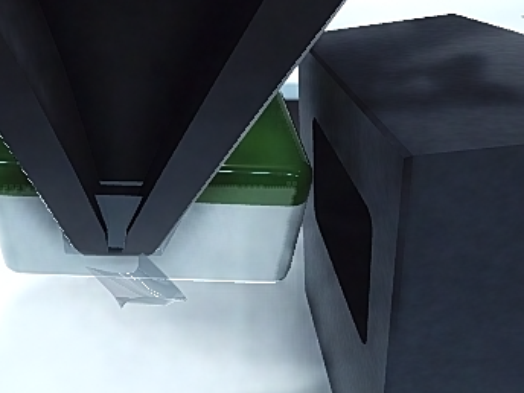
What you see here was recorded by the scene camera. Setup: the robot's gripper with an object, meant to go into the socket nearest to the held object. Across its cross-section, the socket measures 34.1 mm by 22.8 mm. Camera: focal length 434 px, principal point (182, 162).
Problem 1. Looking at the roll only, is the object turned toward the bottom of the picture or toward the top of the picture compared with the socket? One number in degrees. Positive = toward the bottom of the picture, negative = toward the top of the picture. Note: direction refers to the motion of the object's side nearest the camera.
8
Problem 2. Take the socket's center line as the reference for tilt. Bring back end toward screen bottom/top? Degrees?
Toward screen bottom, 8°
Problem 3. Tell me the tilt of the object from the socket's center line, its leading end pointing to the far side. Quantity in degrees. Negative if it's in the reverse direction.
8
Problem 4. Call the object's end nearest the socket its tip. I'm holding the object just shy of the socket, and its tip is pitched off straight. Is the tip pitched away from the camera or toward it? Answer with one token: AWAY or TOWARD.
AWAY
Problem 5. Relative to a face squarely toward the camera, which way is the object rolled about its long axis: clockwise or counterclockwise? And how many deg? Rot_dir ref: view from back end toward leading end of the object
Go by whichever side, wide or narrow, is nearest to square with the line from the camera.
35° clockwise
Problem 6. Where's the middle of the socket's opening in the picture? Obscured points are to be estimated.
(335, 216)
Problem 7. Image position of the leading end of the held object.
(283, 169)
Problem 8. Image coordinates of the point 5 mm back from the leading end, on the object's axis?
(254, 168)
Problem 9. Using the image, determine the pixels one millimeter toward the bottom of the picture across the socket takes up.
6.2
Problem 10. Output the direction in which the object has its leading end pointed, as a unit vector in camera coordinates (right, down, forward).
[1.00, 0.04, 0.01]
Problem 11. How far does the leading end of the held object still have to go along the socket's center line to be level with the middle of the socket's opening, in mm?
7.1 mm
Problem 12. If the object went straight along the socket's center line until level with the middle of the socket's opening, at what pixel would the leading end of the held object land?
(327, 164)
